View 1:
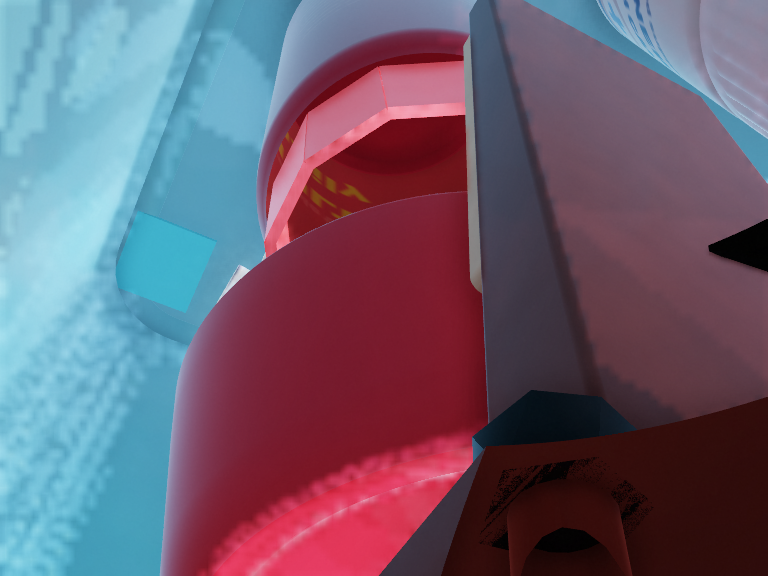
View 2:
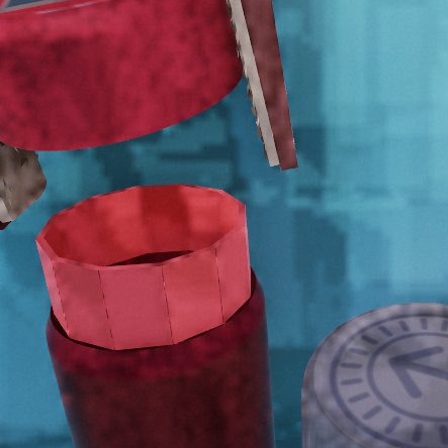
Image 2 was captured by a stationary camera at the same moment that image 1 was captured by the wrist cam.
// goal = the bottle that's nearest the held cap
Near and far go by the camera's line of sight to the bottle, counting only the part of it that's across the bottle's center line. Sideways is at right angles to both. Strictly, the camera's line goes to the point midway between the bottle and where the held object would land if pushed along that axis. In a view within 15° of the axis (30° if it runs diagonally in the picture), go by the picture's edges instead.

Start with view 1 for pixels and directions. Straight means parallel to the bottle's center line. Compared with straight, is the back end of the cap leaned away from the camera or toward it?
Away from the camera
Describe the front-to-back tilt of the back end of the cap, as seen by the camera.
Leaning away from the camera
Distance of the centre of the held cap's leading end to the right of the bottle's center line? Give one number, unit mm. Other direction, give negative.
-2.6
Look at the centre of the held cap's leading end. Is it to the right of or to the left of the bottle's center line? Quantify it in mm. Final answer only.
2.6 mm left
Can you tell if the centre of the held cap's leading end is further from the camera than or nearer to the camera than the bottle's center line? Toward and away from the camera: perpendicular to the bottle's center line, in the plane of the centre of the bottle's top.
Nearer
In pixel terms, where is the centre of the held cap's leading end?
(444, 407)
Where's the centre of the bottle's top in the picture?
(440, 271)
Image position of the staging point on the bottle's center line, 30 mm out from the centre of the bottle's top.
(477, 422)
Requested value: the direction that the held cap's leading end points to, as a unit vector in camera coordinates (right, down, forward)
[-0.10, -0.65, 0.75]
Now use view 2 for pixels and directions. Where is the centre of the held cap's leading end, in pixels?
(124, 91)
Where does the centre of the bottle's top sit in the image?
(147, 220)
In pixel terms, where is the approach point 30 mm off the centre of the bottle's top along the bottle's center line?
(125, 84)
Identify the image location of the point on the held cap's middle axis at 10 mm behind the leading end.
(105, 43)
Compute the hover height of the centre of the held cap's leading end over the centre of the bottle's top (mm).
27.9
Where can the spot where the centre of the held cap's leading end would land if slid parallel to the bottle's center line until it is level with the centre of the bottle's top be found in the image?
(144, 216)
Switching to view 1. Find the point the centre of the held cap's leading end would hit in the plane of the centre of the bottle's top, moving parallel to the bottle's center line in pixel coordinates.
(417, 270)
